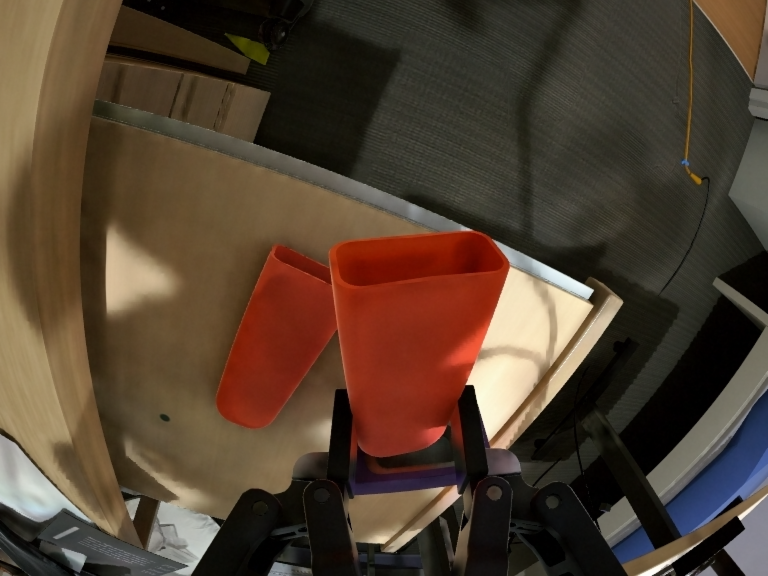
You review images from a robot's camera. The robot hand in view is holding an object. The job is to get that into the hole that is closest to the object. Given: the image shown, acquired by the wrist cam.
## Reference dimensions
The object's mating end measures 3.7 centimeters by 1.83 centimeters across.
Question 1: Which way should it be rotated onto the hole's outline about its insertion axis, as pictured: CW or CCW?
CW
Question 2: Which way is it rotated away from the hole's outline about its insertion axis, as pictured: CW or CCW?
CCW
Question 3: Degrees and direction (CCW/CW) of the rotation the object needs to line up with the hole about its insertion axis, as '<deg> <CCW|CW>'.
6 CW
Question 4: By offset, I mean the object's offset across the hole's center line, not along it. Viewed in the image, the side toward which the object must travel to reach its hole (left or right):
Right
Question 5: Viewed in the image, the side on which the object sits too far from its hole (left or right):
Left
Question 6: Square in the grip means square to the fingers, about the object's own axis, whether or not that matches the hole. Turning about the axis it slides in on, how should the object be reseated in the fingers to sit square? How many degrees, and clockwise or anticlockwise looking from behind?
13 degrees clockwise
